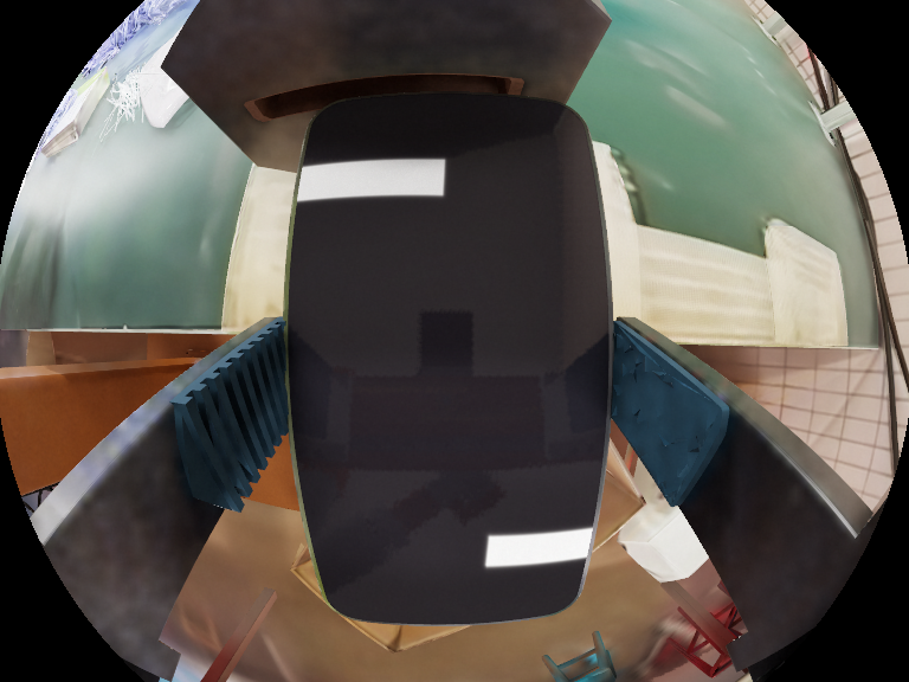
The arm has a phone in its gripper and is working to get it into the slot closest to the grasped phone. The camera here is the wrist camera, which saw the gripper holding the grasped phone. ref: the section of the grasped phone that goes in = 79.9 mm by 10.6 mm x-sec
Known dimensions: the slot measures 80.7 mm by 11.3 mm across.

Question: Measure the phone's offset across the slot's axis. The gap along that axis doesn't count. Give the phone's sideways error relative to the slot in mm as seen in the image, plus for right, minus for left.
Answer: +21.6 mm
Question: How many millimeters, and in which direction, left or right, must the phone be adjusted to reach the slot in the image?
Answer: 21.6 mm, left
